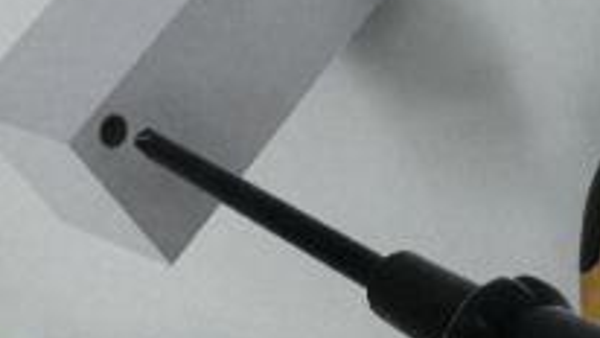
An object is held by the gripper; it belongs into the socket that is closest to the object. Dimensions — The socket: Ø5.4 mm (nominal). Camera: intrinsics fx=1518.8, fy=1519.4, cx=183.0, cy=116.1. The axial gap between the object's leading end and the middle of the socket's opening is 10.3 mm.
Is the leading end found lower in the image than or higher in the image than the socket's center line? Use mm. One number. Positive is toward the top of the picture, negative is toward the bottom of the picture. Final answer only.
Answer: +0.4

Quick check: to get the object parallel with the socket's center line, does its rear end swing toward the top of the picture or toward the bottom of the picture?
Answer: up

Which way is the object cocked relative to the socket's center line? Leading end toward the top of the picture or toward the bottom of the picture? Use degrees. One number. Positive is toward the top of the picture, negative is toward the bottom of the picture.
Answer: +6

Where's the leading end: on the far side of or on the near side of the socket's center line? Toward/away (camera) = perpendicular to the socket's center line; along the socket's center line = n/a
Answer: near side

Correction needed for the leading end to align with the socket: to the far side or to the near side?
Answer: far side

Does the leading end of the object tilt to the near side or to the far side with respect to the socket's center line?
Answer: far side

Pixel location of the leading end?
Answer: (137, 136)

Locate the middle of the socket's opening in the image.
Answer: (113, 131)

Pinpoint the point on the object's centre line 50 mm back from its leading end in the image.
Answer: (304, 233)

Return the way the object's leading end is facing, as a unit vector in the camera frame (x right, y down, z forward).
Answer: [-0.46, -0.24, 0.86]

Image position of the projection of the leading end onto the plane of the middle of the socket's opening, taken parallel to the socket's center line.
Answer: (99, 124)
